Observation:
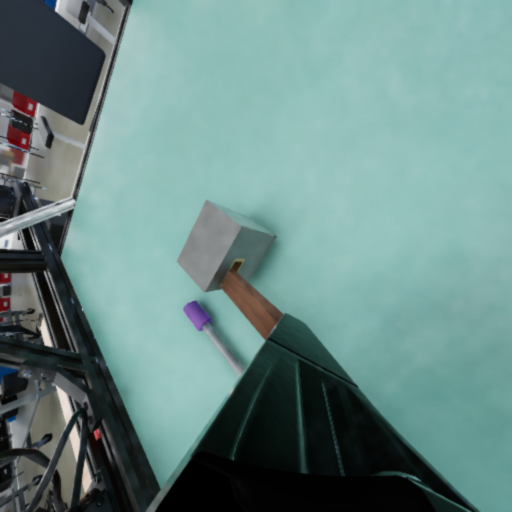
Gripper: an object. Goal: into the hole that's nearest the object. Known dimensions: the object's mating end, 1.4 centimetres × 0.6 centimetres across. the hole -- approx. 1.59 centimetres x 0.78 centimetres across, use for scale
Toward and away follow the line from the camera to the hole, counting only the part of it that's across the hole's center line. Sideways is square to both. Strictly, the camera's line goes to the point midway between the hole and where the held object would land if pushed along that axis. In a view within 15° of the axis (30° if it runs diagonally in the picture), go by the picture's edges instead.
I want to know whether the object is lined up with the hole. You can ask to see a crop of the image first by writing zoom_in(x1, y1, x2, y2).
zoom_in(170, 230, 290, 350)
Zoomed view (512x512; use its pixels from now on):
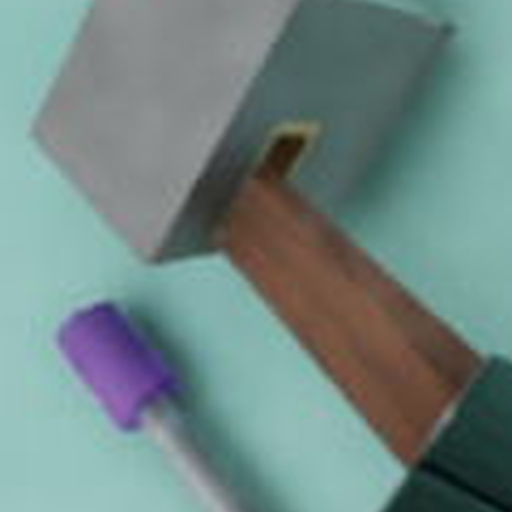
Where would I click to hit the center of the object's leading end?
(241, 206)
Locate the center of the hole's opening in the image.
(266, 181)
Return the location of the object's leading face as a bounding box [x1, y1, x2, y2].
[215, 161, 268, 249]
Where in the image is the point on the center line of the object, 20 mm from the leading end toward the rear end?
(344, 312)
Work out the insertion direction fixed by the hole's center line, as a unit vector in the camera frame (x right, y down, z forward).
[-0.70, -0.57, 0.43]
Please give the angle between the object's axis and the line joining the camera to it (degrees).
61
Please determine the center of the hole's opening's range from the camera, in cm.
10.9 cm
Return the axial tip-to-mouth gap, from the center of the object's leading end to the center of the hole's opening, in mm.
1.8
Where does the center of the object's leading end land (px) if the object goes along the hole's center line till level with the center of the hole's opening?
(232, 198)
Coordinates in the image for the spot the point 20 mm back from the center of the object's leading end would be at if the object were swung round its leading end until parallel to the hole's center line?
(347, 310)
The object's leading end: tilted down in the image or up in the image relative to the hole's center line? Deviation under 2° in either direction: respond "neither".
neither
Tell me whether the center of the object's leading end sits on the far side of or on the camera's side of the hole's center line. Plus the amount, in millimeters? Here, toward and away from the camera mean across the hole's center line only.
3.7 mm to the camera's side
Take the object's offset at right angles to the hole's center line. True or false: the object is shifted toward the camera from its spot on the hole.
True
